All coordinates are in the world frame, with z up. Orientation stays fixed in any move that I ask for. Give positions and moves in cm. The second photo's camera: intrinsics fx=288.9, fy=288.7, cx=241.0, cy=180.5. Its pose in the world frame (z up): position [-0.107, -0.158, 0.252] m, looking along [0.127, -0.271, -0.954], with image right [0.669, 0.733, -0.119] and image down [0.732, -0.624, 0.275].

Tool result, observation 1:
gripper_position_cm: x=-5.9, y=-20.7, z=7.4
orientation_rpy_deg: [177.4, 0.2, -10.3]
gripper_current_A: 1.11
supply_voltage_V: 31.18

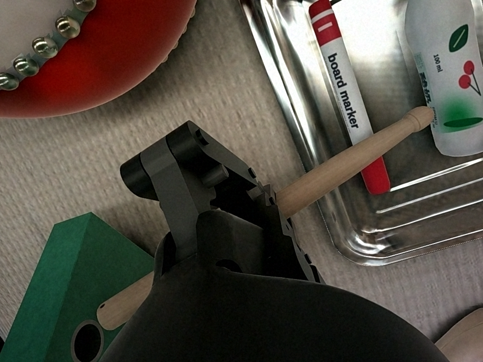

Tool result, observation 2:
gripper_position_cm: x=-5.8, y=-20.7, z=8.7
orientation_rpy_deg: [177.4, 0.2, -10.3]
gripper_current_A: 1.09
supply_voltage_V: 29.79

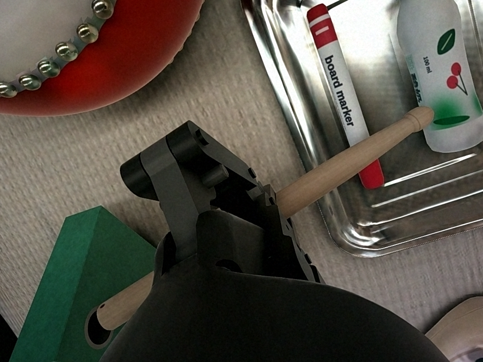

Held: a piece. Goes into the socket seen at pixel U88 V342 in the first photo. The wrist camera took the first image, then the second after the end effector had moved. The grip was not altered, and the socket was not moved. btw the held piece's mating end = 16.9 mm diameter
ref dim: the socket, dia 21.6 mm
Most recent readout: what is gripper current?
1.09 A
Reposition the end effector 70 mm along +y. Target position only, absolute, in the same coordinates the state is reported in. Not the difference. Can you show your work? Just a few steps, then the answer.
Now at x=-5.8, y=-20.7, z=8.7
Move by x=0.0, y=7.0, z=0.0
x: -5.8 + 0.0 = -5.8
y: -20.7 + 7.0 = -13.7
z: 8.7 + 0.0 = 8.7
Answer: x=-5.8, y=-13.7, z=8.7
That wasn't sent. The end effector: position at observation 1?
x=-5.9, y=-20.7, z=7.4
